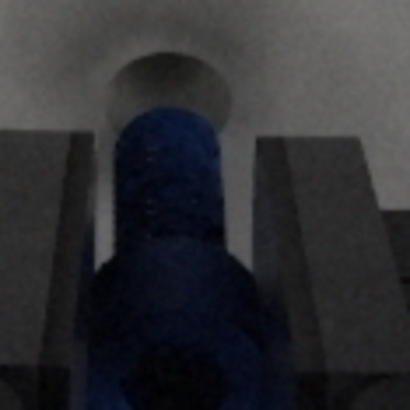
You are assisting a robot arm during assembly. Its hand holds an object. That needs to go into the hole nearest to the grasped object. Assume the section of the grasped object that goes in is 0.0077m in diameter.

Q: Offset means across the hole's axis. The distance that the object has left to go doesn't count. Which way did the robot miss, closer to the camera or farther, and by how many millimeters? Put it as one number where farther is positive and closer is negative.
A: +3.2 mm
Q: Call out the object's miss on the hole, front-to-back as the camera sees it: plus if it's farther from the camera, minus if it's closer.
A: +3.2 mm
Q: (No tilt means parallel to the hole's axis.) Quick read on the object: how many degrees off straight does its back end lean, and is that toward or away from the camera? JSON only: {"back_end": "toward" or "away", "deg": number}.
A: {"back_end": "toward", "deg": 5.1}
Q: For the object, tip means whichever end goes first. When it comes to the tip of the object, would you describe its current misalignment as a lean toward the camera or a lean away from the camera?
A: Away
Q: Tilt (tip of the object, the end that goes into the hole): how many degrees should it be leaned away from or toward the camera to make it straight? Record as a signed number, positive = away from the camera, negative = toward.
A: -5.1°
